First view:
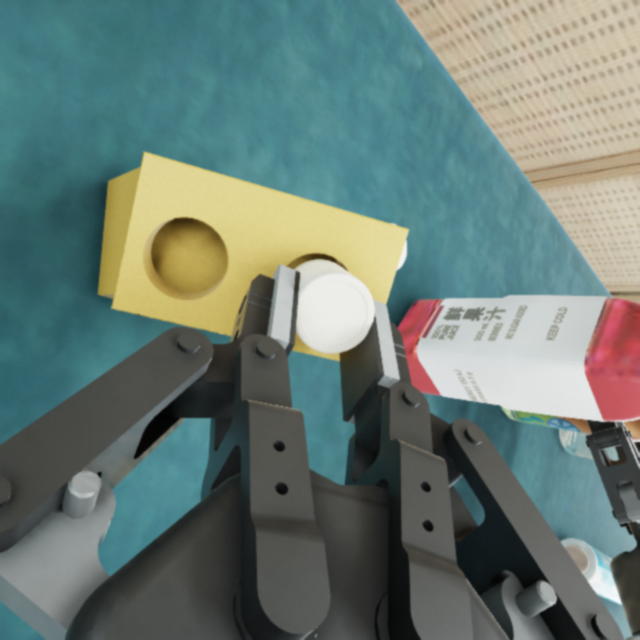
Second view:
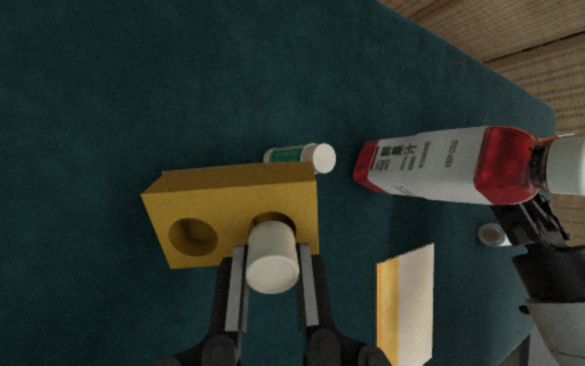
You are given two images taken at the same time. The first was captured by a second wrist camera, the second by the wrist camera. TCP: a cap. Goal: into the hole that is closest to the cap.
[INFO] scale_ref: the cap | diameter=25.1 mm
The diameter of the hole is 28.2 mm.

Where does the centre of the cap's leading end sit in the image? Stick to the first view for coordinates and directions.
[318, 295]
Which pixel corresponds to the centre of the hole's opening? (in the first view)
[315, 292]
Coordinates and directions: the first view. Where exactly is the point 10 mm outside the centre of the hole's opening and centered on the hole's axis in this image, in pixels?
[319, 297]
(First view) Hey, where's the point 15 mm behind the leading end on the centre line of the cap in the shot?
[327, 305]
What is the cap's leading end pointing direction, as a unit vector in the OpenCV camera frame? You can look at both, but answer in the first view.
[-0.20, -0.27, 0.94]
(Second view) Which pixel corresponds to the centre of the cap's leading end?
[271, 238]
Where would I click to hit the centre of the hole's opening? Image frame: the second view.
[272, 232]
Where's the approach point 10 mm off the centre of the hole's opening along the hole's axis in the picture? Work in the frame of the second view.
[271, 243]
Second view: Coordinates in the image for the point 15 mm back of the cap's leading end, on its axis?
[272, 258]
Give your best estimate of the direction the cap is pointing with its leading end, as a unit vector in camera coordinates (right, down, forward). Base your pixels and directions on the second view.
[-0.10, -0.46, 0.88]
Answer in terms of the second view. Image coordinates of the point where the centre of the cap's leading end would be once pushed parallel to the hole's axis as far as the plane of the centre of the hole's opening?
[272, 231]
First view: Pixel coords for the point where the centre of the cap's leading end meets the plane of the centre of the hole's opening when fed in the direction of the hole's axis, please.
[315, 292]
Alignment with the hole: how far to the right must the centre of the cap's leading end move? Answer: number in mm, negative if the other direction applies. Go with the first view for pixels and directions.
0
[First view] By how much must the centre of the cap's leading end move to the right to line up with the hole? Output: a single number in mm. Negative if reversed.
0
